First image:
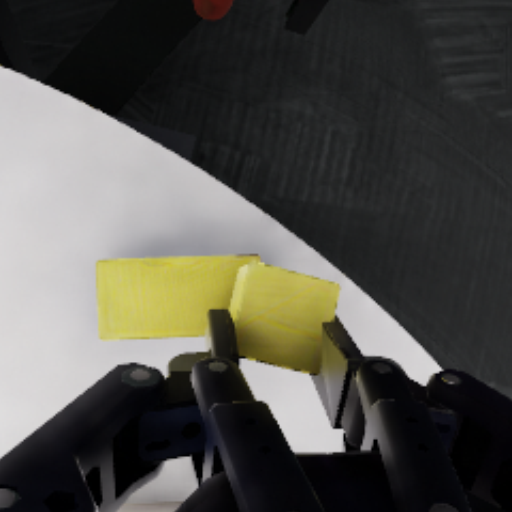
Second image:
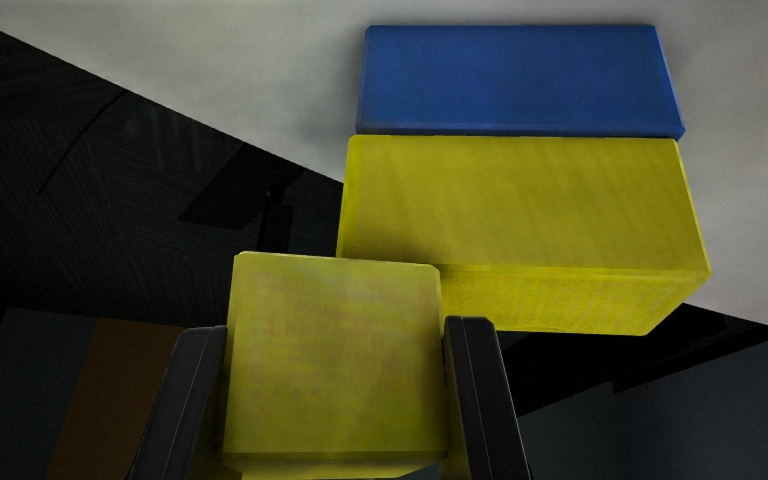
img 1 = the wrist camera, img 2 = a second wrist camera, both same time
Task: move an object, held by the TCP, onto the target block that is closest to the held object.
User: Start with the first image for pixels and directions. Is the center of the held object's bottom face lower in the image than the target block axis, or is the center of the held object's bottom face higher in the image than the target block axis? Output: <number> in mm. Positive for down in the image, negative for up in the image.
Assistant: 7
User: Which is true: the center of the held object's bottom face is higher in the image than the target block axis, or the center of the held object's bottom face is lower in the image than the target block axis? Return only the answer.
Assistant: Lower
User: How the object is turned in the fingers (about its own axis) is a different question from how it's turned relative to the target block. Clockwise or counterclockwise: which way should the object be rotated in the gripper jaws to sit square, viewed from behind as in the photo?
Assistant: Counterclockwise
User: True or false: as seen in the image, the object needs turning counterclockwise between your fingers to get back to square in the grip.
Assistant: True
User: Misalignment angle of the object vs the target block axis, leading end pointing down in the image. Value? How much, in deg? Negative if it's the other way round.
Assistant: 1
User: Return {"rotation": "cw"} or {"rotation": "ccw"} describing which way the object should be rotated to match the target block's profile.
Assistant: {"rotation": "ccw"}
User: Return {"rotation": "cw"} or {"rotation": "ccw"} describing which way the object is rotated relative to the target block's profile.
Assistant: {"rotation": "cw"}
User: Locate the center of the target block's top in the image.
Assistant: [181, 297]
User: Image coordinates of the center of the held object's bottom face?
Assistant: [270, 317]
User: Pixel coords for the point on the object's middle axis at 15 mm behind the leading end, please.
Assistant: [278, 318]
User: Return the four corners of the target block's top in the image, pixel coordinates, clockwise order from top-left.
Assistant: [94, 259], [262, 253], [265, 333], [97, 341]
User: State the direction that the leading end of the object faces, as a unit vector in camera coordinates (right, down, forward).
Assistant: [0.01, 0.01, 1.00]
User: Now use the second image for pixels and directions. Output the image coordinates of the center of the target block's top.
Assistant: [507, 305]
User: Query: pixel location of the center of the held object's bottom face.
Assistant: [328, 294]
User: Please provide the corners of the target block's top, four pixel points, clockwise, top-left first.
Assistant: [333, 264], [720, 275], [648, 337], [351, 326]
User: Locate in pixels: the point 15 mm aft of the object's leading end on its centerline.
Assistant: [327, 384]
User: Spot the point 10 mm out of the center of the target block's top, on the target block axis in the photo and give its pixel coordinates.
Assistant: [511, 359]
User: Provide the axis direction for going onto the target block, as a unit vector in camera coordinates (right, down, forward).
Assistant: [0.05, -0.87, 0.49]
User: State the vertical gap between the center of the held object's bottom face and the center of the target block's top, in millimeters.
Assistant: 3
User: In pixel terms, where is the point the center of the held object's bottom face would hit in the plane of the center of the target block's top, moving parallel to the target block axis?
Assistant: [329, 280]
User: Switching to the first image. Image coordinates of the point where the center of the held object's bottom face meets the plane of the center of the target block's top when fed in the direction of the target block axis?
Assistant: [268, 316]
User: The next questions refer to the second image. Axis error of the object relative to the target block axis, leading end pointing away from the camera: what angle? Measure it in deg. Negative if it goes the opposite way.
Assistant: -1
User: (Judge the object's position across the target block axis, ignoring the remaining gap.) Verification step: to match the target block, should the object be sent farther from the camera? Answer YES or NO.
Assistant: YES
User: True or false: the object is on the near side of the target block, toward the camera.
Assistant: True
